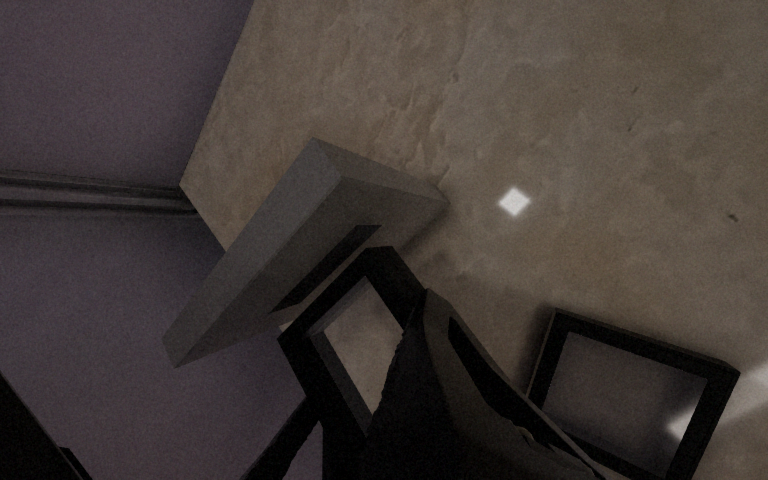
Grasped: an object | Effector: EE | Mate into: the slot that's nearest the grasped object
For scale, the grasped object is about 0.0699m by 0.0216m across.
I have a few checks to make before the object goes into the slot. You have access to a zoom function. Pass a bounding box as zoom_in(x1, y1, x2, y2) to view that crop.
zoom_in(200, 180, 440, 420)
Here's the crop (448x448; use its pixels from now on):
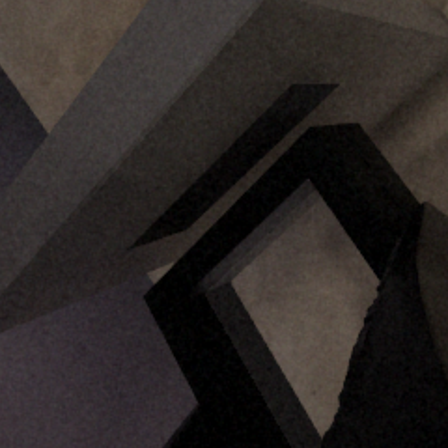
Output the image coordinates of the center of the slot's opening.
(230, 169)
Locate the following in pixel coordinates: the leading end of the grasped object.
(246, 211)
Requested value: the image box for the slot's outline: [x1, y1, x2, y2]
[126, 83, 340, 250]
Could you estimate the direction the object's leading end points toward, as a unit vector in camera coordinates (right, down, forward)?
[-0.57, -0.76, 0.31]
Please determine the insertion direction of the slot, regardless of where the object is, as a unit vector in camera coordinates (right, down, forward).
[-0.57, -0.78, 0.25]
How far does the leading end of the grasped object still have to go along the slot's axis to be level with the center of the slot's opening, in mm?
12.3 mm
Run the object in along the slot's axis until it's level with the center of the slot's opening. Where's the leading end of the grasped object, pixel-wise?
(221, 171)
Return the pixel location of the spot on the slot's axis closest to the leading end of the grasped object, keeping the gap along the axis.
(254, 208)
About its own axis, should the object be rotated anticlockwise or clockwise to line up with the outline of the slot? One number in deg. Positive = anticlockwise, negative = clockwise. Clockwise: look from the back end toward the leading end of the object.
0
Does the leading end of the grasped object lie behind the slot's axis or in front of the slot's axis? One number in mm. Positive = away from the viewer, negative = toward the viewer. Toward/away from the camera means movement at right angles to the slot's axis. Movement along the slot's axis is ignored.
-2.7
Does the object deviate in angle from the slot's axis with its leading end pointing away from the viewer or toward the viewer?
away
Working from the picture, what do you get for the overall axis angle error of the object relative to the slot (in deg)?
3
